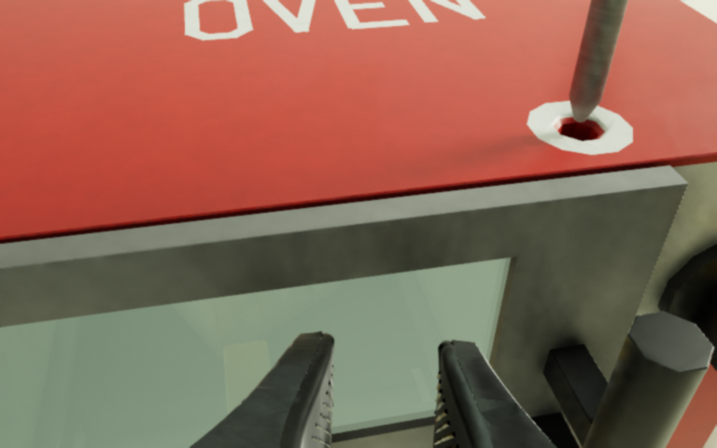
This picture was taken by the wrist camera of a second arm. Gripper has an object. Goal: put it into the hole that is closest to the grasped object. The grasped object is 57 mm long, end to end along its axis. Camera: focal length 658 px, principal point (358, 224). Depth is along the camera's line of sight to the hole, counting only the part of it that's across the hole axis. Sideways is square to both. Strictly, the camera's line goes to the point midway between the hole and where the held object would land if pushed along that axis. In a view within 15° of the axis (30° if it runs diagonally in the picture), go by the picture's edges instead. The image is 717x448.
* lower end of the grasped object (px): (579, 120)
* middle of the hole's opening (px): (579, 126)
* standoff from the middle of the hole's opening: 2.1 mm
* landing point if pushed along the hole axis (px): (576, 129)
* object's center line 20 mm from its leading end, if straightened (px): (604, 20)

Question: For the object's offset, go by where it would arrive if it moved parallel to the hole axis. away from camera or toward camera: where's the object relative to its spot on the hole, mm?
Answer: toward camera, 1.6 mm

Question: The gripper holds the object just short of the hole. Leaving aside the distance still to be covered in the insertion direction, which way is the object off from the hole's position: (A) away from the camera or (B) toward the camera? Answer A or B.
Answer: B

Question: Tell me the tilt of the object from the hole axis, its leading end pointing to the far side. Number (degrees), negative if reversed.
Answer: -2
